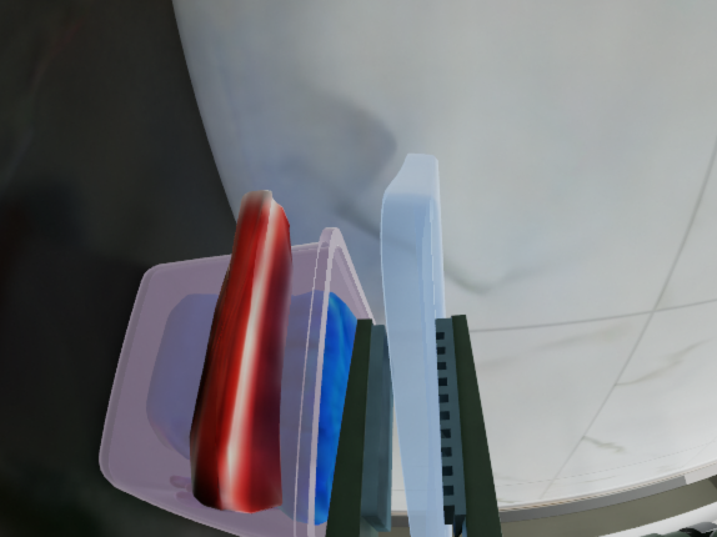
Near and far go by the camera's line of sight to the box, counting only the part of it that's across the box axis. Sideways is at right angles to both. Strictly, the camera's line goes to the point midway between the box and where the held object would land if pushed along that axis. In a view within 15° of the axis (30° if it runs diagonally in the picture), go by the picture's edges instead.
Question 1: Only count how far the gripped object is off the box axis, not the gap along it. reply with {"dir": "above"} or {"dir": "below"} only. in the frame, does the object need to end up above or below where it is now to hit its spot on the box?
{"dir": "below"}
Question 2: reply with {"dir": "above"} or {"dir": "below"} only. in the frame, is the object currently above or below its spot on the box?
{"dir": "above"}
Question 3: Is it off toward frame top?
Yes
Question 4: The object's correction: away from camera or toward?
Away from the camera.
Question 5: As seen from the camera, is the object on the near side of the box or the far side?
near
